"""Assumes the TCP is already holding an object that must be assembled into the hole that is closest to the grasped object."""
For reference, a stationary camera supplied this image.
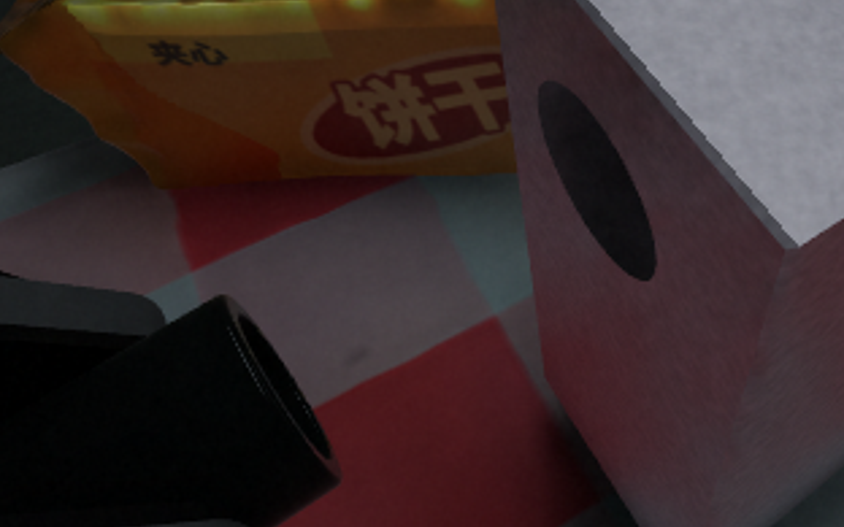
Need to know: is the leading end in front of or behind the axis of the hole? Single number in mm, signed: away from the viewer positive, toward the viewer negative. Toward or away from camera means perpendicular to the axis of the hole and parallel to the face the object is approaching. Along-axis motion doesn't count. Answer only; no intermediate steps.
1.4
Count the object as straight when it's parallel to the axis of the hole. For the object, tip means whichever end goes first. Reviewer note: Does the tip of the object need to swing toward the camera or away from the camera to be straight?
The tip needs to swing 2° away from the camera.
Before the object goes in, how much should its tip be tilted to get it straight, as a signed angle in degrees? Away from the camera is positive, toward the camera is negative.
+2°
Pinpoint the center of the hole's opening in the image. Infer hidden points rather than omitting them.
(593, 182)
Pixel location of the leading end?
(285, 386)
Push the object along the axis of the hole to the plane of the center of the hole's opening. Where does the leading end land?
(604, 212)
